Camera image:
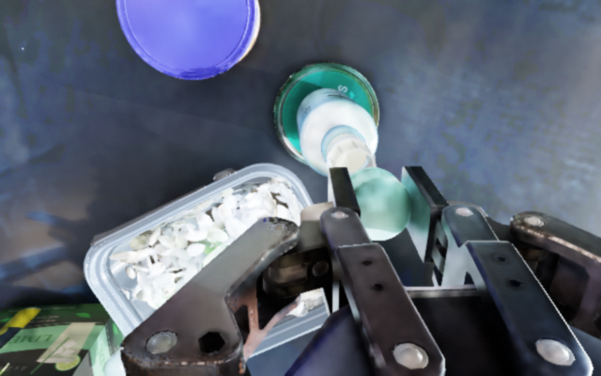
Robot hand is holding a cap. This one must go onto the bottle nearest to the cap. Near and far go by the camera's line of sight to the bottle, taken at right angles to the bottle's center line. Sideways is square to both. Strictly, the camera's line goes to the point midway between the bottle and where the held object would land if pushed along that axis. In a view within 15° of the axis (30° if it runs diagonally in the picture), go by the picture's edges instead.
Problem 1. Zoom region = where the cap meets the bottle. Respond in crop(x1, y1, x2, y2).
crop(290, 100, 420, 230)
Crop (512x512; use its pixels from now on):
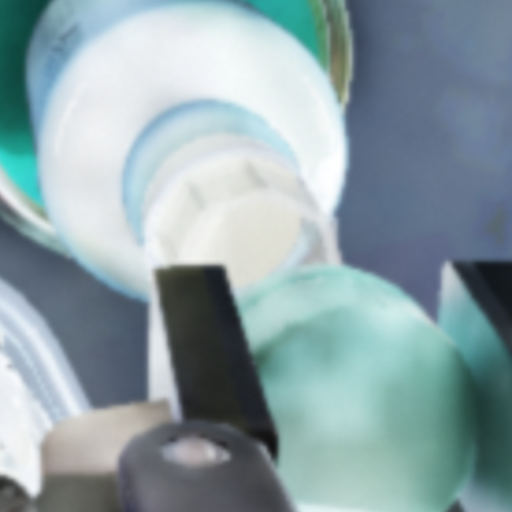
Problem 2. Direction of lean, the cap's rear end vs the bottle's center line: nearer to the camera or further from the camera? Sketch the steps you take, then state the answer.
Leading end at [315, 377]
20 mm back along its center line: [352, 431]
If it were straight, that would be at [354, 445]
The difference has a component of 12.8 px nearer to the camera
At about 9.55 px/mm, that's 12.8 / 9.55 = 1.3 mm
Its rear end leans asin(1.3 / 20) = 4° that way, so its leading end points further from the camera
=> nearer
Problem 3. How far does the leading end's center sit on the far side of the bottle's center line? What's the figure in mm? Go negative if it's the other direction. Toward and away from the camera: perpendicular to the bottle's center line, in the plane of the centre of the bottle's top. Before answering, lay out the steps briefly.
Leading end at [315, 377], bottle at [258, 273]
Gap along the axis ≈ 20.0 mm
Pushed straight on, it lands at [283, 321]
Its miss has a component of 54.1 px further from the camera
Scale that way ≈ 7.97 px/mm
Offset = 54.1 / 7.97 = 6.8 mm
=> +6.8
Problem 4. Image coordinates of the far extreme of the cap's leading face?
[369, 471]
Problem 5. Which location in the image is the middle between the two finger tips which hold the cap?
[323, 349]
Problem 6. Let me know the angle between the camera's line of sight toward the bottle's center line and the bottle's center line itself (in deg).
18
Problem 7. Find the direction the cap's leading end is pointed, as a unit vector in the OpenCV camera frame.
[-0.02, -0.24, 0.97]
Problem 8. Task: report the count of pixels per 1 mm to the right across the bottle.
8.6
